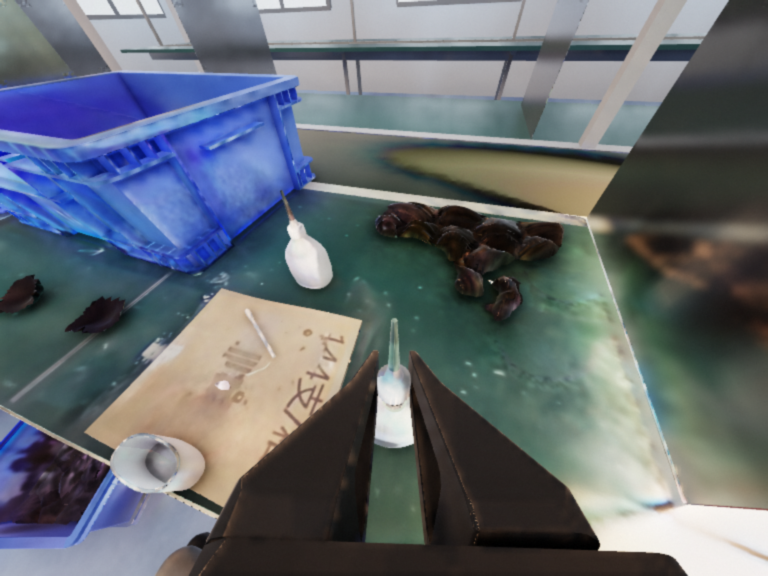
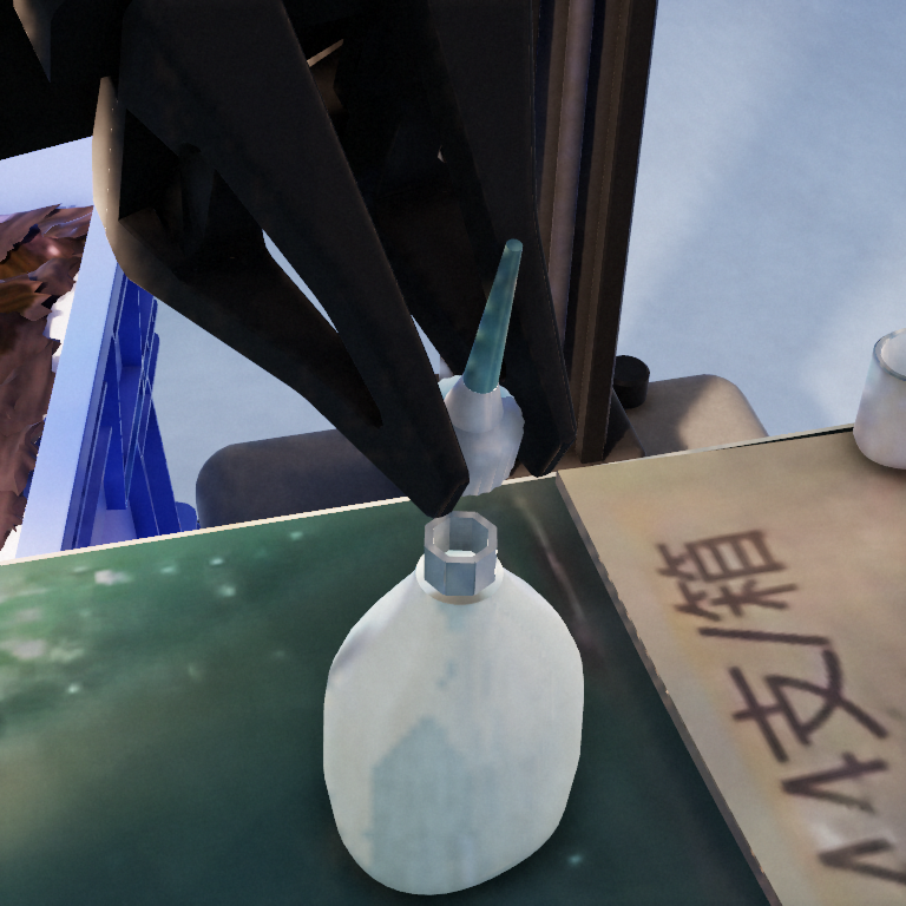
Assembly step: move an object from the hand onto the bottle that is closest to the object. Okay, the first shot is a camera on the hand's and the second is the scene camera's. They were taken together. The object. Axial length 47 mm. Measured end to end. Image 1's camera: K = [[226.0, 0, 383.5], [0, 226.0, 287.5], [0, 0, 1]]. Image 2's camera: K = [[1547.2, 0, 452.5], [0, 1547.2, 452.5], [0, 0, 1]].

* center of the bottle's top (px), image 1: (394, 394)
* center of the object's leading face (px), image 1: (393, 388)
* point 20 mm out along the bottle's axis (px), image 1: (395, 383)
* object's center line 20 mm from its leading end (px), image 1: (393, 364)
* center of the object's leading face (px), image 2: (461, 453)
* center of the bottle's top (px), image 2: (460, 536)
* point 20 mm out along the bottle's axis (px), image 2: (464, 443)
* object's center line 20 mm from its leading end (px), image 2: (482, 373)
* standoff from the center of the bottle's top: 16.3 mm
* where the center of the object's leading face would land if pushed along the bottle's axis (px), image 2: (459, 528)
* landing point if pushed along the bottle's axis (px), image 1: (393, 397)

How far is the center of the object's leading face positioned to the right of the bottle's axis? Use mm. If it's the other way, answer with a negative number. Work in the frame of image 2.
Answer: -0.3

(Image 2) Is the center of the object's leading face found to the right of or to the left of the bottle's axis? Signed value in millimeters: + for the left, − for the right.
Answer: 0.3

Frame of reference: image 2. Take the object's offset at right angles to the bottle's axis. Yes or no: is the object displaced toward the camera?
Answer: No

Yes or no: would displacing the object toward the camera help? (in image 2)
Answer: Yes

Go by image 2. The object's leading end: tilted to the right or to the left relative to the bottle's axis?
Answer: left

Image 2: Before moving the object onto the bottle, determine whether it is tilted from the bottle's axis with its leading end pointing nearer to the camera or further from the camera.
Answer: further

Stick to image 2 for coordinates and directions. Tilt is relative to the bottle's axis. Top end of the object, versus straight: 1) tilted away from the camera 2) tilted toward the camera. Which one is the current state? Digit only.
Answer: 2
